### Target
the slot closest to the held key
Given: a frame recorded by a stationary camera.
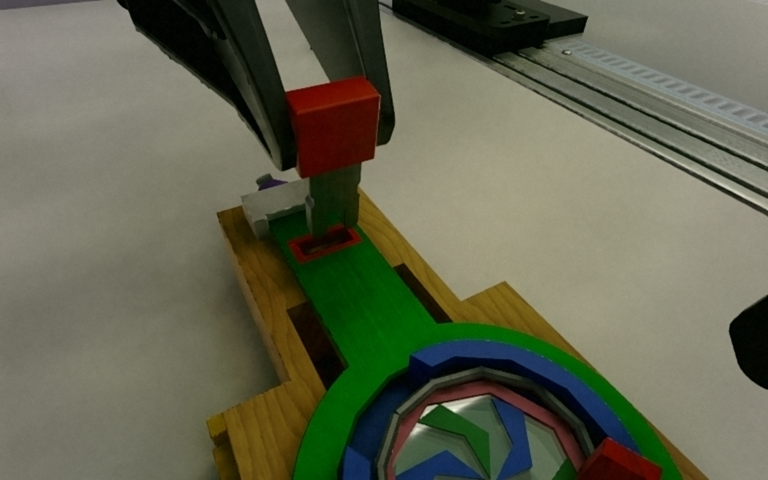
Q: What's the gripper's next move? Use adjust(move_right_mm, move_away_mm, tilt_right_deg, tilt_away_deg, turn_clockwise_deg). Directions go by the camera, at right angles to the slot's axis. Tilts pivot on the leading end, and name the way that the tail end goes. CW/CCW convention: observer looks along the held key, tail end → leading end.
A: adjust(-3.0, 0.7, -2, 10, -2)
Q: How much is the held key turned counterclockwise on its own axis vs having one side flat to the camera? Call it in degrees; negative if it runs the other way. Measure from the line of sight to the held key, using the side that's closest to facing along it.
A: +23
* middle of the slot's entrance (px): [325, 241]
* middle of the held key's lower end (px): [333, 231]
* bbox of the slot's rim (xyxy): [297, 227, 352, 256]
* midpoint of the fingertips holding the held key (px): [337, 117]
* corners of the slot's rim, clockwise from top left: [297, 244], [344, 227], [352, 238], [304, 256]
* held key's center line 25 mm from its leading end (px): [332, 176]
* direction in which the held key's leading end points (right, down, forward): [-0.09, 0.62, 0.78]
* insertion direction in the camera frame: [-0.02, 0.74, 0.67]
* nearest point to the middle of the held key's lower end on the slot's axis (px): [324, 231]
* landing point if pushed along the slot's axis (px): [334, 242]
